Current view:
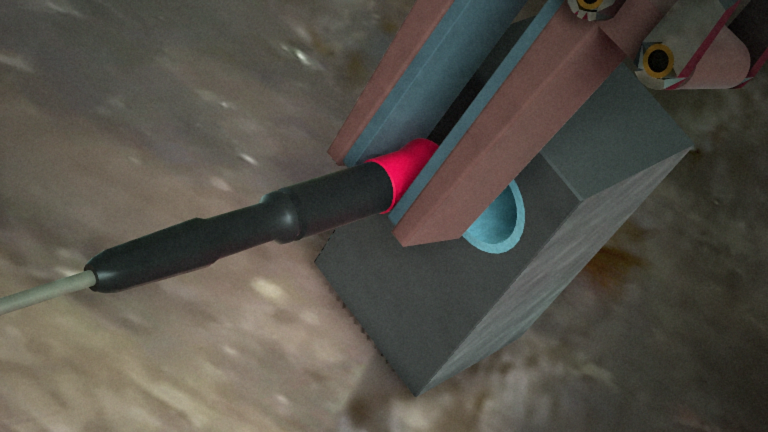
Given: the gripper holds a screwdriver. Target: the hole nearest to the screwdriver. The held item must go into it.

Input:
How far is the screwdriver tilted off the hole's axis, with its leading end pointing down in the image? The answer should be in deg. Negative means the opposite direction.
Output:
4
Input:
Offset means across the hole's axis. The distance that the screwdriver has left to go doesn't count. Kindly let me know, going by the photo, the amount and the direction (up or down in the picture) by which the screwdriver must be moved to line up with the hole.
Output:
Down, 11.4 mm
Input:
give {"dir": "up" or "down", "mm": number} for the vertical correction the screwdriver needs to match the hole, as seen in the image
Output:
{"dir": "down", "mm": 11.4}
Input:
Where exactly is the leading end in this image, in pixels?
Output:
(429, 169)
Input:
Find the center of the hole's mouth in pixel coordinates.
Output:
(483, 202)
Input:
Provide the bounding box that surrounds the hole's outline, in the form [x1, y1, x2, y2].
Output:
[450, 160, 516, 243]
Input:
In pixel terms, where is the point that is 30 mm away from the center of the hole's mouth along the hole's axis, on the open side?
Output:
(387, 247)
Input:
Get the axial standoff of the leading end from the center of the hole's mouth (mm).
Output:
11.3 mm
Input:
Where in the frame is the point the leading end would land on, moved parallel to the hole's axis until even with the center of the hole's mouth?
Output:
(464, 154)
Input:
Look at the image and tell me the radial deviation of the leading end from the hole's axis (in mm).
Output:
11.4 mm
